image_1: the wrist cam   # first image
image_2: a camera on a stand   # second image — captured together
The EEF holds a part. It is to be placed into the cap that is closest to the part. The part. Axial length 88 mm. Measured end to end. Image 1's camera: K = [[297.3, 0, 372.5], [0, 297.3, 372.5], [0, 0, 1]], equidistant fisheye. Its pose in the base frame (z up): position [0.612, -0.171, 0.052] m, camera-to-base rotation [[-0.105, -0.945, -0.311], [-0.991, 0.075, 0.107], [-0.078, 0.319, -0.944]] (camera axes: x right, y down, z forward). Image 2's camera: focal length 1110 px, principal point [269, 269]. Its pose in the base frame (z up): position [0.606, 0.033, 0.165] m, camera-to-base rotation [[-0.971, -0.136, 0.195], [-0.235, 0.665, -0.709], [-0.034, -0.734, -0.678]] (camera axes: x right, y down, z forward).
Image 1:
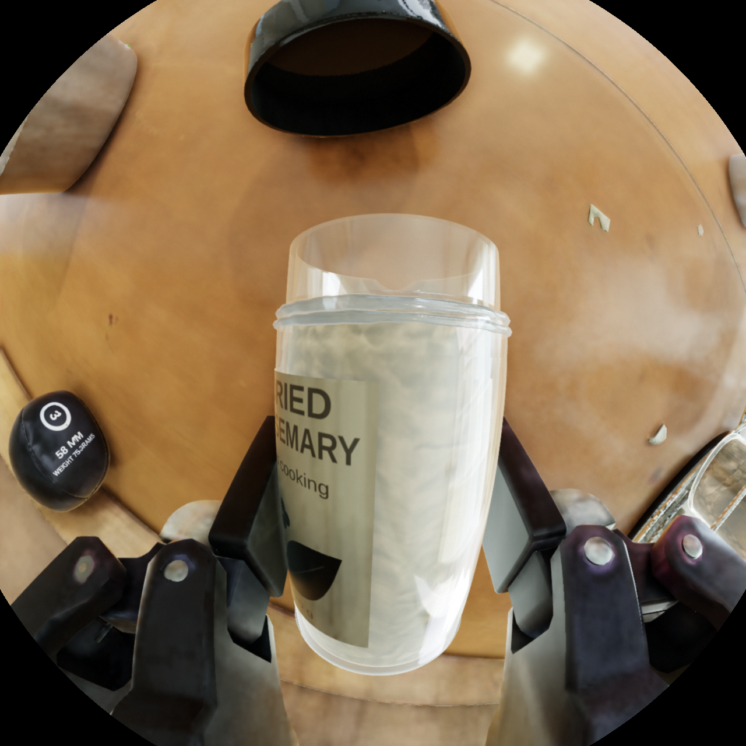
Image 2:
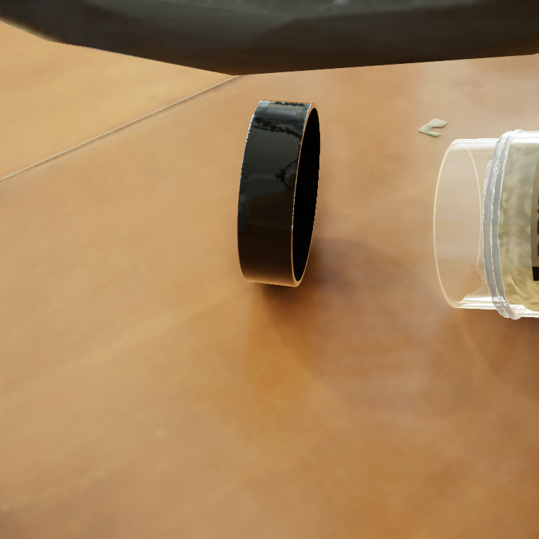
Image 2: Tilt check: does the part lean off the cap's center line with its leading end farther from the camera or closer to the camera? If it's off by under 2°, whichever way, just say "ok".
Farther

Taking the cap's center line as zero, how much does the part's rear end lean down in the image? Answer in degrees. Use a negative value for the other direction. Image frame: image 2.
-5

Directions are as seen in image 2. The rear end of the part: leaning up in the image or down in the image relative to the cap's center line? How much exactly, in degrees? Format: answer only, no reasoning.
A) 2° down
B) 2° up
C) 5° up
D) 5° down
C

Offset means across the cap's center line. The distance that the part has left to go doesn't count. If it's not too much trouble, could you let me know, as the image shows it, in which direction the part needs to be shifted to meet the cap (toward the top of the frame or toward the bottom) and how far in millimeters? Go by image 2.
Toward the top of the frame, 3.3 mm

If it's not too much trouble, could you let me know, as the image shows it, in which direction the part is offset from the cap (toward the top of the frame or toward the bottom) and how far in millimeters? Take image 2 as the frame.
Toward the bottom of the frame, 3.3 mm

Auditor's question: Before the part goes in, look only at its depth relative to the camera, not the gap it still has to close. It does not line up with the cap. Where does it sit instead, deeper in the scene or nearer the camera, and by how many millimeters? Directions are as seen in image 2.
Deeper in the scene, 3.5 mm

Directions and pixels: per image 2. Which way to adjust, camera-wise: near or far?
Near.
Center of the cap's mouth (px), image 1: [359, 89]
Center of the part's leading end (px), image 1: [394, 258]
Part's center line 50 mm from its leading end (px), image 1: [385, 503]
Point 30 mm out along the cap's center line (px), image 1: [385, 222]
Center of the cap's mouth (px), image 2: [306, 195]
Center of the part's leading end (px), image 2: [458, 223]
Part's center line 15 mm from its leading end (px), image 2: [522, 224]
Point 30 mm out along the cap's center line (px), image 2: [432, 207]
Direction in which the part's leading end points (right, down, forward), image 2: [-0.90, -0.03, 0.44]
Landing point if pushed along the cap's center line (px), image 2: [307, 209]
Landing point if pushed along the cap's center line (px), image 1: [364, 100]
